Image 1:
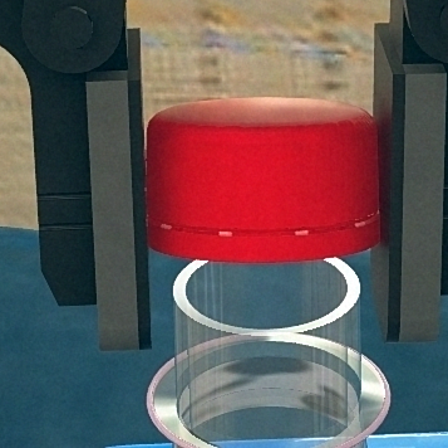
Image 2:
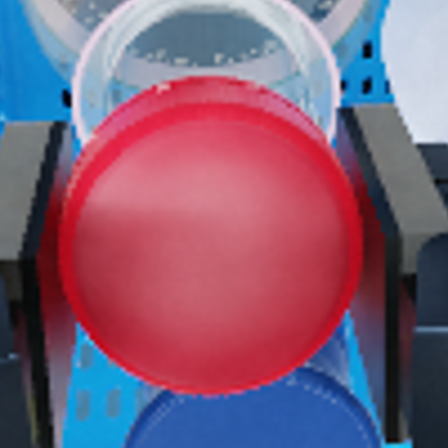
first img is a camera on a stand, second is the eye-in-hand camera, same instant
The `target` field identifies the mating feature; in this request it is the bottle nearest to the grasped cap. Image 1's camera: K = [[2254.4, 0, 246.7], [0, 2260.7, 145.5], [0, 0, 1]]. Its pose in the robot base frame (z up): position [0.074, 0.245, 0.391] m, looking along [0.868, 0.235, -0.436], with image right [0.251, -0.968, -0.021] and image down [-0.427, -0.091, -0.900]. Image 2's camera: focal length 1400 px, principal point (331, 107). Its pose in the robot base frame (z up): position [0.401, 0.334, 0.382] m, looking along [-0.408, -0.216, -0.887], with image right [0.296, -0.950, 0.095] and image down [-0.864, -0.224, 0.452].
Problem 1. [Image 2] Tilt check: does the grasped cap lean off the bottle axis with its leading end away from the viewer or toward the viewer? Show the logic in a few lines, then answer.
If it were straight, the grasped cap would be seen about 31° from end-on
It's seen about 14° from end-on
Its rear end leans 31 - 14 = 17° toward the viewer, so its leading end points away from the viewer
Answer: away

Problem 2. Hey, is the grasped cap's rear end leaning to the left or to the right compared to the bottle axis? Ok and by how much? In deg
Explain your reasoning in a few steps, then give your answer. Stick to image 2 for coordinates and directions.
Leading end at (208, 214)
10 mm back along its center line: (211, 237)
If it were straight, that would be at (210, 265)
The difference has a component of 1.9 px to the right
At about 9.87 px/mm, that's 1.9 / 9.87 = 0.2 mm
Its rear end leans asin(0.2 / 10) = 1° that way, so its leading end points to the left
Answer: right, 1 deg

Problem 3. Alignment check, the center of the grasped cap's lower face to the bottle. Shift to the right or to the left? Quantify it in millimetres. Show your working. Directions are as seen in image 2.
Leading end at (208, 214), bottle at (210, 169)
Gap along the axis ≈ 7.7 mm
Pushed straight on, it lands at (207, 179)
Its miss has a component of 3.5 px to the left
Scale that way ≈ 8.87 px/mm
Offset = 3.5 / 8.87 = 0.4 mm
Answer: right, 0.4 mm

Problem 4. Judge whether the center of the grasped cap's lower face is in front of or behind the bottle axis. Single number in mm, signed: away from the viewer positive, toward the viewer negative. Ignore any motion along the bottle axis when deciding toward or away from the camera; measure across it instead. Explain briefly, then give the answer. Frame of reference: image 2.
Image 2: leading end at (208, 214), bottle at (210, 169)
Image 1: leading end at (262, 240), bottle at (266, 287)
Let g be the gap along the axis, d the offset away from image 2's camera, and s the offset to the right in image 2
s ≈ -0.4 mm
In image 2 it looks 4.9 mm out along the axis: 0.49 g + 0.87 d = 4.9
In image 1 it looks 6.1 mm out along the axis: 0.87 g - 0.49 d + 0.02 s = 6.1
Solving: g = 7.7 mm, d = 1.3 mm
Answer: 1.3
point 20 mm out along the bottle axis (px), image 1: (263, 151)
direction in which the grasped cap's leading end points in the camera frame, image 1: [0.01, 0.99, 0.14]
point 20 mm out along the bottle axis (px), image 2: (214, 267)
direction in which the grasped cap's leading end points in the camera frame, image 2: [-0.11, -0.16, 0.98]
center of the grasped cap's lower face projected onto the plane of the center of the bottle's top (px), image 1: (264, 292)

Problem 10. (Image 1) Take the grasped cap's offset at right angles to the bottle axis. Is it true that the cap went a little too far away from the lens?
No

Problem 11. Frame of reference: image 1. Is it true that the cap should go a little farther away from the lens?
Yes

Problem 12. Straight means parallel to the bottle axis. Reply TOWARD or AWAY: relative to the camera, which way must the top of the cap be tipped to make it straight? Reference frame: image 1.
TOWARD

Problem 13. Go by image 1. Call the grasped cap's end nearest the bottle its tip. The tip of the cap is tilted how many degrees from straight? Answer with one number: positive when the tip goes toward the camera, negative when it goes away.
+18°
